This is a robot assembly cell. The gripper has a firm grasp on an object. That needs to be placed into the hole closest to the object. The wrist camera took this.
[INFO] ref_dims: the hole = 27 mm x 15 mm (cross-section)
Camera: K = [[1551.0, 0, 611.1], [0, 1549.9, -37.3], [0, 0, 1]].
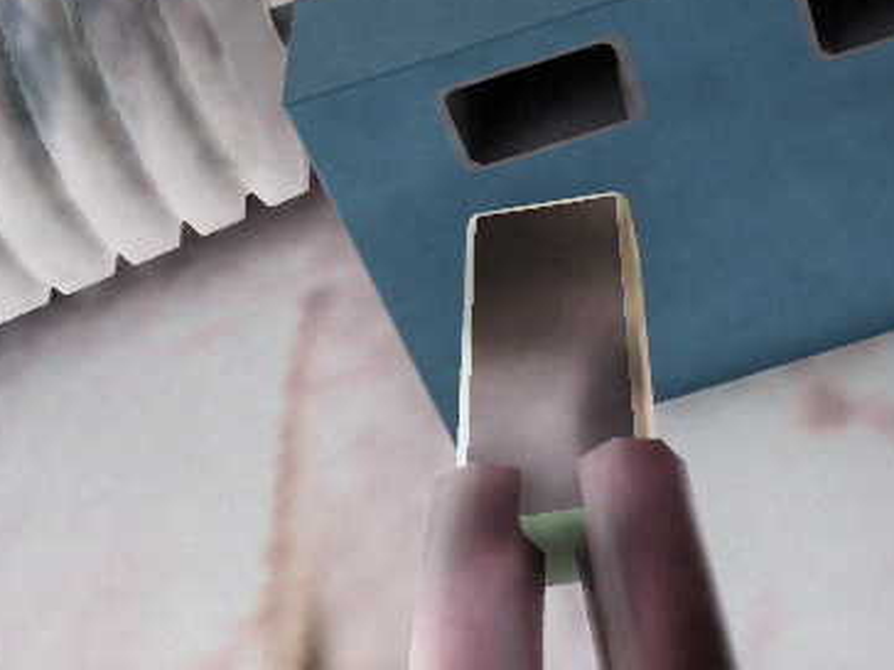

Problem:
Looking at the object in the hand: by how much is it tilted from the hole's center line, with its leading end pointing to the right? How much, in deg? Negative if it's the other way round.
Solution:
-0.1
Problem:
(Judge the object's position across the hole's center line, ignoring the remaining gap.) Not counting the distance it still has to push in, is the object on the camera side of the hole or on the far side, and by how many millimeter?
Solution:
On the far side, 1.2 mm.
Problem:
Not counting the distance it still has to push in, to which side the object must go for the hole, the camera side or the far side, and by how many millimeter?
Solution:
To the camera side, 1.2 mm.
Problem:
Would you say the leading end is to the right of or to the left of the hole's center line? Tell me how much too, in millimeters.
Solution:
left, 1.6 mm
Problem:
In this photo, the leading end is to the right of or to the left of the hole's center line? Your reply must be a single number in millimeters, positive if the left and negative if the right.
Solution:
+1.6
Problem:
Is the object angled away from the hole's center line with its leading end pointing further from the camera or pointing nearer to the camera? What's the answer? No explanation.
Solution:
nearer
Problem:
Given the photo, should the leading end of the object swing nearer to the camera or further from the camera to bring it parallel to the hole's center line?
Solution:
further
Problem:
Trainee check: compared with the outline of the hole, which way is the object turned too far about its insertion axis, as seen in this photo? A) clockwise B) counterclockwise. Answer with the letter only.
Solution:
A
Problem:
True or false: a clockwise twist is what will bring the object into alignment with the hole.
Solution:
False
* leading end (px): [547, 228]
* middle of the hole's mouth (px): [541, 105]
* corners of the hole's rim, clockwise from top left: [440, 93], [611, 39], [638, 116], [473, 168]
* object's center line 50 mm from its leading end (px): [588, 531]
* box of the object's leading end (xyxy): [467, 188, 622, 271]
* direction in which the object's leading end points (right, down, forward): [-0.13, -0.52, 0.84]
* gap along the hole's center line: 27.8 mm
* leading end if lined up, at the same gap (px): [558, 220]
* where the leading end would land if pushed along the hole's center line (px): [531, 113]
